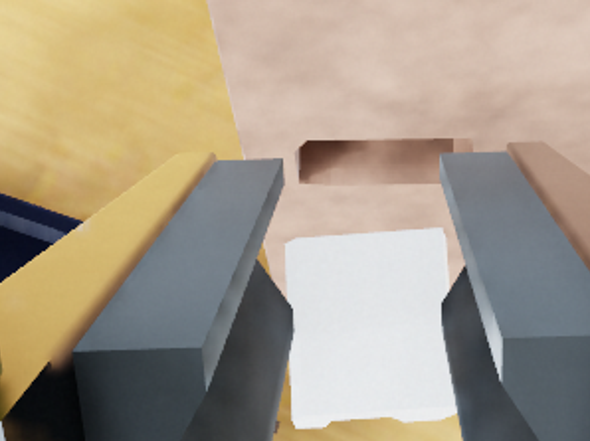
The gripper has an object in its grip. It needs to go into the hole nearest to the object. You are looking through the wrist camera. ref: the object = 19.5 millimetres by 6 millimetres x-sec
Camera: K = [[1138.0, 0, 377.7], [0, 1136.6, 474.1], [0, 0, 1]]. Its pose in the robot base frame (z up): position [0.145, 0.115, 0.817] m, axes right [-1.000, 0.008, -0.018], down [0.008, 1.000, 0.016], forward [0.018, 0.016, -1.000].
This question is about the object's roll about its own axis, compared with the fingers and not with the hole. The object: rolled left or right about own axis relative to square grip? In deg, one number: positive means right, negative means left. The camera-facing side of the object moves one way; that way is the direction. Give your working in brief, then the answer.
Across its leading end, its midline runs from (286,249) to (445,237)
Square in the fingers, that would run from (286,248) to (445,238)
So it's rolled about 2° left
Final answer: -2

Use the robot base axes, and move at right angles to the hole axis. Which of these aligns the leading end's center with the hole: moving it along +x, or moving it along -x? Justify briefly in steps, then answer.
Move right ≈ 2.5 mm, along [-1.00, 0.01, -0.02]
Move to the far side ≈ 10.6 mm, along [0.02, 0.33, -0.94]
x: 2.5 × -1.0 + 10.6 × 0.02 = -2.3 mm
Final answer: -x

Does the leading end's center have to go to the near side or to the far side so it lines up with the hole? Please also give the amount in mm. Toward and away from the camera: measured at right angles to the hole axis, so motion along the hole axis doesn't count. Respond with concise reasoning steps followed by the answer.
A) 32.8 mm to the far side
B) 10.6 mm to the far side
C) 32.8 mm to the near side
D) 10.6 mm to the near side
Leading end at (365,243), hole at (384,162)
Gap along the axis ≈ 18.4 mm
Pushed straight in, it lands at (366,115)
Its miss has a component of 47.5 px to the near side
Scale that way ≈ 4.5 px/mm
Offset = 47.5 / 4.5 = 10.6 mm
Final answer: B

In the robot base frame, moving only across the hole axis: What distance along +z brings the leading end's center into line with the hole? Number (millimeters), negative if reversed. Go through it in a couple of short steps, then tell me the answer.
Move right ≈ 2.5 mm, along [-1.00, 0.01, -0.02]
Move to the far side ≈ 10.6 mm, along [0.02, 0.33, -0.94]
z: 2.5 × -0.02 + 10.6 × -0.94 = -10.0 mm
Final answer: -10.0

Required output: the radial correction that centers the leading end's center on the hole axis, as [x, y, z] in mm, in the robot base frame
[-2.3, 3.5, -10.0]

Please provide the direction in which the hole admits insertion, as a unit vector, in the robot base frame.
[0.00, -0.94, -0.33]

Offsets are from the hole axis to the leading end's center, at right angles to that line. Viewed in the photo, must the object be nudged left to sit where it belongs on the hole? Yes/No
No

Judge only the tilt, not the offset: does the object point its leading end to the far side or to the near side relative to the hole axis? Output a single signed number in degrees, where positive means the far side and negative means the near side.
-7

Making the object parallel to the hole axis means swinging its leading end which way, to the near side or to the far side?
far side

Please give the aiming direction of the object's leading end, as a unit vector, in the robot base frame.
[0.05, -0.98, -0.21]

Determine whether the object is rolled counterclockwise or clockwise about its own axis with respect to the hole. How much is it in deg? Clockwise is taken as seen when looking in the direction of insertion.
2° counterclockwise
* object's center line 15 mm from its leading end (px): (372,361)
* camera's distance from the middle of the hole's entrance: 16.0 cm
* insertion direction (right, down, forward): [0.00, -0.95, 0.31]
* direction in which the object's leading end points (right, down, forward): [-0.06, -0.98, 0.20]
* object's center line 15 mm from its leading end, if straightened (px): (365,356)
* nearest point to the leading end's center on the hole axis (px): (385,284)
